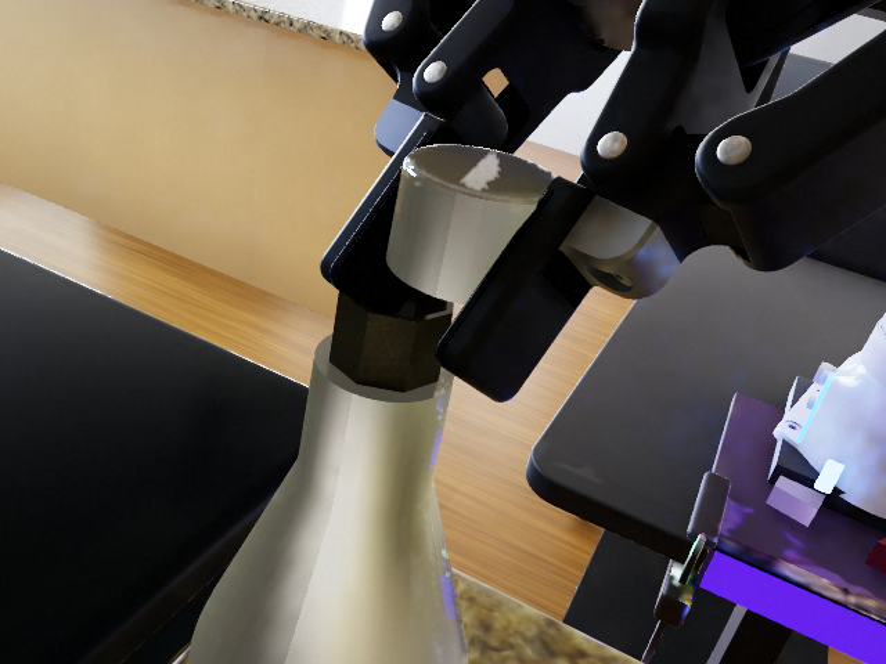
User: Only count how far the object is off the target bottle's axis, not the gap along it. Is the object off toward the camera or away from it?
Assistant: toward
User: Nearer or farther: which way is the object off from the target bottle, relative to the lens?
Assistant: Nearer
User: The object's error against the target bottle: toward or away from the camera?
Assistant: Toward
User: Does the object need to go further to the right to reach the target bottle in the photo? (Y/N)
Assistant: N
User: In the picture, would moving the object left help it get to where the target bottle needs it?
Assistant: Yes
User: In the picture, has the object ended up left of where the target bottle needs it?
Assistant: No
